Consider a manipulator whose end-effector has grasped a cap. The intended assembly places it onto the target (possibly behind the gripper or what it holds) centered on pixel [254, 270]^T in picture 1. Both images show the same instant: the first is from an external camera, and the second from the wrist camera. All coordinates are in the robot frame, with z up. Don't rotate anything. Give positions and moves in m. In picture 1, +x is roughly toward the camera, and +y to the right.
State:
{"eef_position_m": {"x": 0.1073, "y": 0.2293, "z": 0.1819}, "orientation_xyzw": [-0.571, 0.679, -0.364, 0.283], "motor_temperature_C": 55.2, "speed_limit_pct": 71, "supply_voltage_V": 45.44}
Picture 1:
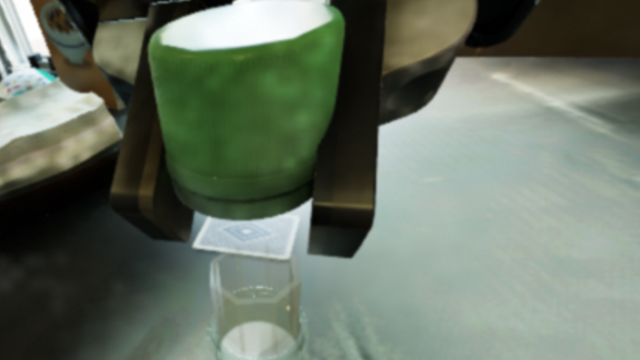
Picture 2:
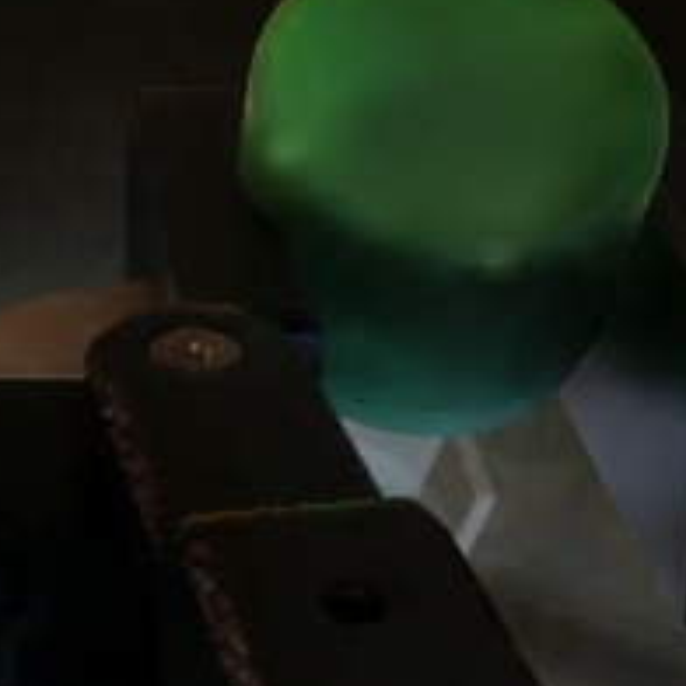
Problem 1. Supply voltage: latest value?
45.44 V
